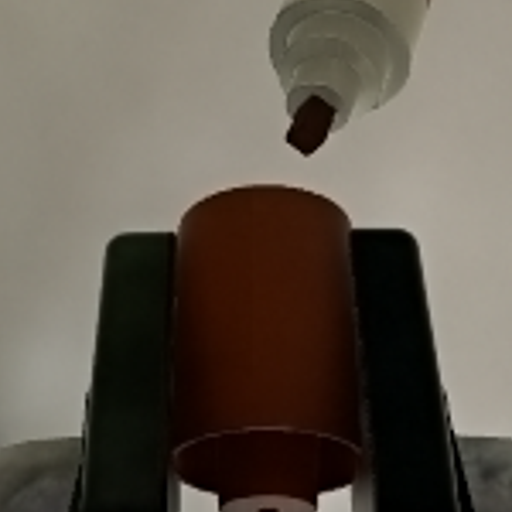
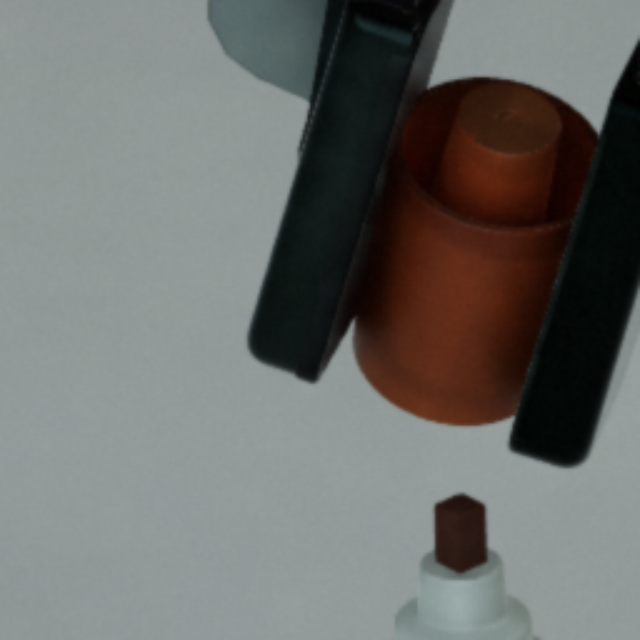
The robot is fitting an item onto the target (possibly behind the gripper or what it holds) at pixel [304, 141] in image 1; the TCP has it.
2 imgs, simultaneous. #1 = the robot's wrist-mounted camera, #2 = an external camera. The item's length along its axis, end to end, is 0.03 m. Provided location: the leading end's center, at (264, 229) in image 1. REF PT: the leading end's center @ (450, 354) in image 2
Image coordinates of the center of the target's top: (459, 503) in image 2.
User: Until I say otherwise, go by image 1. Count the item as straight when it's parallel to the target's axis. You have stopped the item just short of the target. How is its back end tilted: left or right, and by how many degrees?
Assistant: Right, 19°

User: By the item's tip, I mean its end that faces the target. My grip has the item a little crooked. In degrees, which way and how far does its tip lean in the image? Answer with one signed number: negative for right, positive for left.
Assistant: 19°

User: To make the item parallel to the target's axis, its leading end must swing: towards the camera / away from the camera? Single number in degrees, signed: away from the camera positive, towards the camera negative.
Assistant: 13

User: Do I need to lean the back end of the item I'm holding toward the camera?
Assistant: Yes.
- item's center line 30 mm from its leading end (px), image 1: (268, 509)
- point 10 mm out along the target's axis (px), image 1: (281, 198)
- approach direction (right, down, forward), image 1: [0.30, -0.62, 0.72]
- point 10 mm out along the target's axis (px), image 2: (456, 405)
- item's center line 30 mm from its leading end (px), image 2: (509, 119)
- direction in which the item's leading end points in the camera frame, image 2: [-0.18, 0.66, 0.73]
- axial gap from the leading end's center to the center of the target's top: 15.1 mm
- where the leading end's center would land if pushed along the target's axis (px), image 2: (455, 502)
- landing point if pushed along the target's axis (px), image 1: (300, 141)

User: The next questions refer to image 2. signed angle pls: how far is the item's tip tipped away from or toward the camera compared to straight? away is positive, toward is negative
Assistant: +20°

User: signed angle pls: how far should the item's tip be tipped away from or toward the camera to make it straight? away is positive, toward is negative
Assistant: -20°

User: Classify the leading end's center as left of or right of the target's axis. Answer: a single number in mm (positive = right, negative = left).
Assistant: -0.4

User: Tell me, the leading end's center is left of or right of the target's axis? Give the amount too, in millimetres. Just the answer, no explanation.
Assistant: left, 0.4 mm
